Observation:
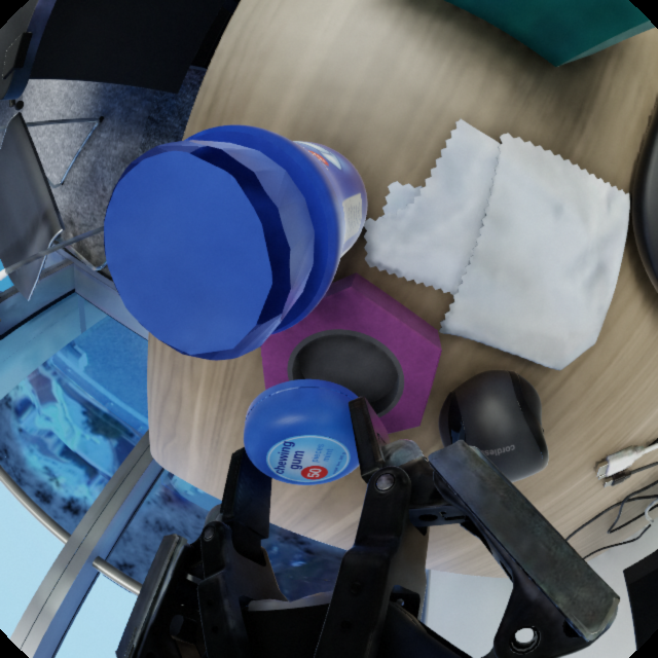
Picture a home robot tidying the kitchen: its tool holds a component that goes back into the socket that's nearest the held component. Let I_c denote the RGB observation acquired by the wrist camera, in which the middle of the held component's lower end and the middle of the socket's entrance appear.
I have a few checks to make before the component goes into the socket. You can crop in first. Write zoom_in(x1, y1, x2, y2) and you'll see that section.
zoom_in(210, 250, 450, 490)
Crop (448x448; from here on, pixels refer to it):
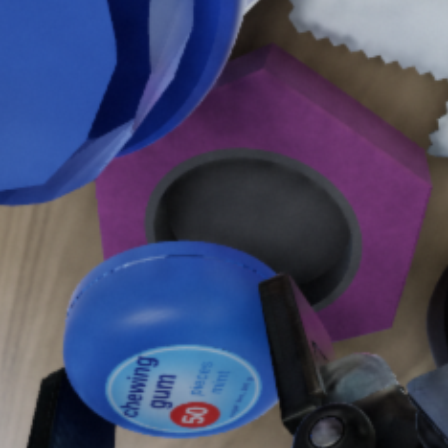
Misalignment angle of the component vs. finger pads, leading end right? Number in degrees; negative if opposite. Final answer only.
1
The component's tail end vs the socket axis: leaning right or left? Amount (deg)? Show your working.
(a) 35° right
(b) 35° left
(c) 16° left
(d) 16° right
Leading end at [181, 324]
20 mm back along its center line: [184, 390]
If it were straight, that would be at [158, 388]
The difference has a component of 25.1 px right
At about 4.63 px/mm, that's 25.1 / 4.63 = 5.4 mm
Its tail end leans asin(5.4 / 20) = 16° that way, so its leading end points left
Final answer: d
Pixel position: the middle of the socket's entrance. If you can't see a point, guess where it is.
[250, 245]
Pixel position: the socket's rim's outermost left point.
[154, 215]
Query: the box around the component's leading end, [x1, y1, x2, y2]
[69, 236, 292, 389]
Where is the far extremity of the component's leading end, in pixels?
[165, 389]
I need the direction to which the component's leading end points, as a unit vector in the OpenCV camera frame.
[-0.08, -0.49, 0.87]
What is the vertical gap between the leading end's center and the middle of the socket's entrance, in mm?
34.5
